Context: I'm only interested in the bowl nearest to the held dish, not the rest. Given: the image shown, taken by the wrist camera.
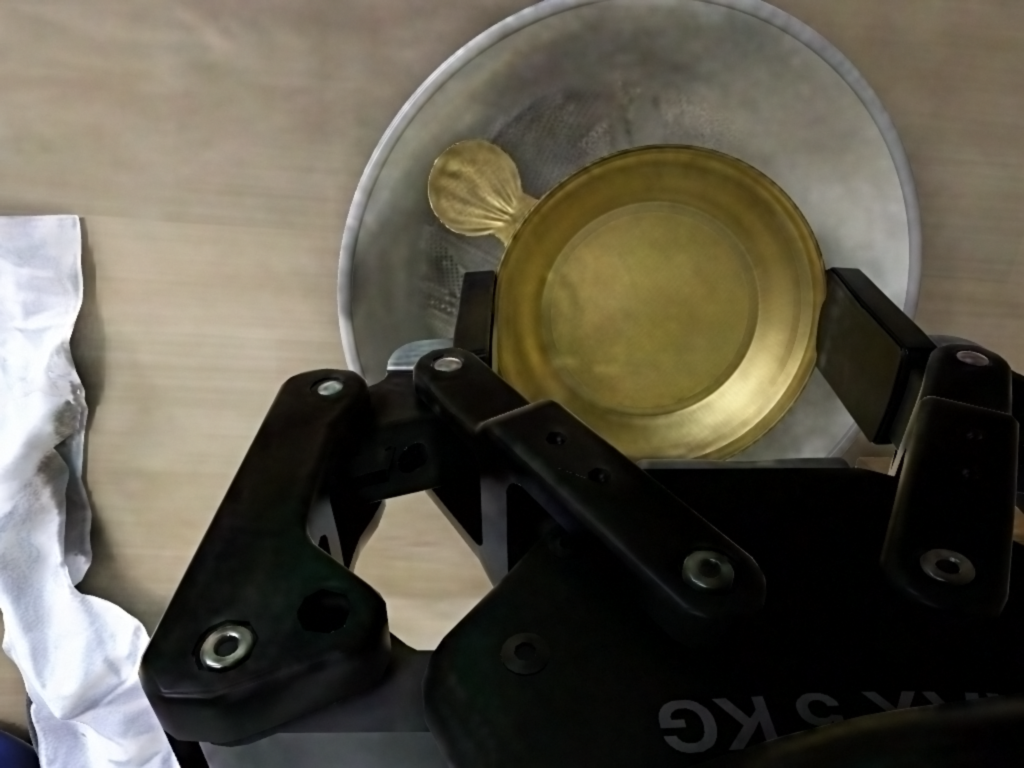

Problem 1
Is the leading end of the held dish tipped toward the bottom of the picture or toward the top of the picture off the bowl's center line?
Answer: Down
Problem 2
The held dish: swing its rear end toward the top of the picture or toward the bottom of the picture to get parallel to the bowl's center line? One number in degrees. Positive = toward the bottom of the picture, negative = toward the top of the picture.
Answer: 4
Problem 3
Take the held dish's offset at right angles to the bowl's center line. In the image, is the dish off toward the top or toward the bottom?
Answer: Top
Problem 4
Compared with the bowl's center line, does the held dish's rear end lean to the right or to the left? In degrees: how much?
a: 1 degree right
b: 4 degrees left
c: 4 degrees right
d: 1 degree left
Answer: b
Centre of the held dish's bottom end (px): (649, 313)
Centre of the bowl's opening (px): (637, 313)
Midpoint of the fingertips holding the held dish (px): (647, 293)
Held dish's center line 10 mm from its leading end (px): (657, 321)
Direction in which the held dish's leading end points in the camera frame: [0.00, -0.29, 0.96]
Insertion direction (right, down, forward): [-0.07, -0.35, 0.93]
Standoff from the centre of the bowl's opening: 5.7 mm
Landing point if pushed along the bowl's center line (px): (643, 307)
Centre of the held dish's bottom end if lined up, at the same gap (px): (643, 319)
